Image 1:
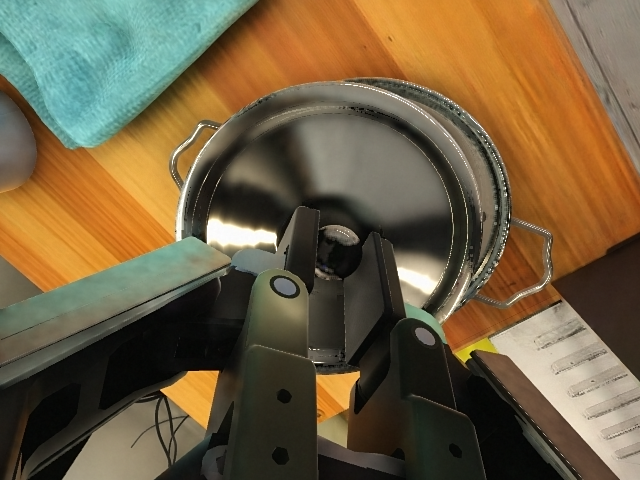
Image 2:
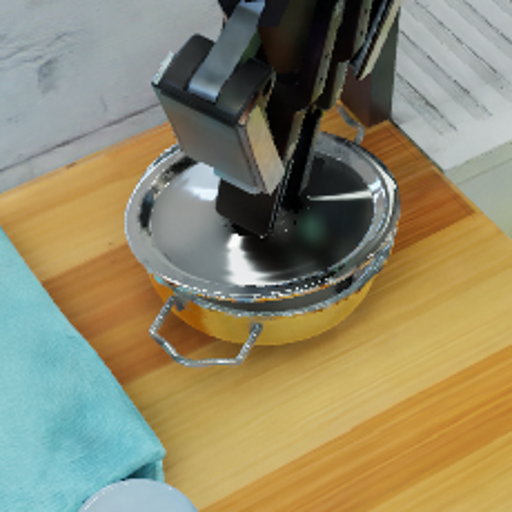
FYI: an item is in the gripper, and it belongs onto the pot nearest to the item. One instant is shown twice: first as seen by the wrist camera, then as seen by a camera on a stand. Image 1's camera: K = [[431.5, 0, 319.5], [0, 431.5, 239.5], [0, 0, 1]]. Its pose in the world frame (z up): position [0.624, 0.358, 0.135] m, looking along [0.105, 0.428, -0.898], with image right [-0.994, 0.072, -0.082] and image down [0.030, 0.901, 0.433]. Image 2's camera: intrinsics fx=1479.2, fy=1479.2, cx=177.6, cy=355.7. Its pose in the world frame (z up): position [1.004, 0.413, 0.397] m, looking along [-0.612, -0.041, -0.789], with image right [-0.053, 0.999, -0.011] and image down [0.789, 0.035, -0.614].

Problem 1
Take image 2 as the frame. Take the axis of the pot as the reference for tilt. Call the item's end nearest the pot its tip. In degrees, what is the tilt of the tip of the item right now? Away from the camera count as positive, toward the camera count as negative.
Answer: -8.1°
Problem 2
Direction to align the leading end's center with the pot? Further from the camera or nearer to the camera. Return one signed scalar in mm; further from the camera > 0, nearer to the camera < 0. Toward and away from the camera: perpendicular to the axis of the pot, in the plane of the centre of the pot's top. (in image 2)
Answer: 11.2
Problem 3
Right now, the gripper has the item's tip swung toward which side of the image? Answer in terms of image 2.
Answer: Right
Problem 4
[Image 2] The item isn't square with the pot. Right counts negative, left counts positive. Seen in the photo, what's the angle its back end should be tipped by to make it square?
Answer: -6.7°
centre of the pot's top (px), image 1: [364, 228]
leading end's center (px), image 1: [331, 241]
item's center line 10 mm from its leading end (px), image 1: [333, 252]
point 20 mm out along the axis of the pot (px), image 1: [365, 254]
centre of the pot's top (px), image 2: [262, 213]
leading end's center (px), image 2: [261, 213]
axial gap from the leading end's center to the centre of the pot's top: 11.4 mm
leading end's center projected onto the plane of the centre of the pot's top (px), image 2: [260, 235]
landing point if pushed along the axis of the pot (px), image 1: [332, 227]
